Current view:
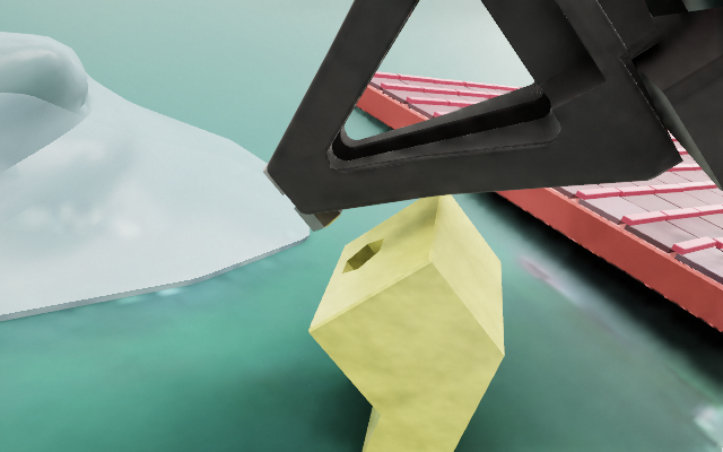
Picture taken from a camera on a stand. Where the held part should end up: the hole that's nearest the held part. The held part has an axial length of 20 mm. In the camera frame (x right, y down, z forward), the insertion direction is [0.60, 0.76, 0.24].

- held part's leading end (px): (330, 220)
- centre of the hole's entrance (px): (362, 256)
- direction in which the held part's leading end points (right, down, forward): [0.61, 0.75, 0.25]
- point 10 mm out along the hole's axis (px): (337, 224)
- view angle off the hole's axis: 73.8 deg
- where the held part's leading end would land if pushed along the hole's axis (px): (358, 255)
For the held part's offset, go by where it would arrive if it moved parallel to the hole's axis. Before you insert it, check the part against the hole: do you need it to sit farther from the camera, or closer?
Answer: Closer
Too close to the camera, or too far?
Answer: Too far.
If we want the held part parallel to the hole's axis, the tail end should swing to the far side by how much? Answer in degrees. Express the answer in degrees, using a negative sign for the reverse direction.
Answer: 0.4
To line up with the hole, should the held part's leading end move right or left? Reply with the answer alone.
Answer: right
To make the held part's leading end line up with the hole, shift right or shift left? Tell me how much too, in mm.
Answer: right, 0.6 mm
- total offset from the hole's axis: 2.8 mm
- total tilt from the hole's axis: 0.8 deg
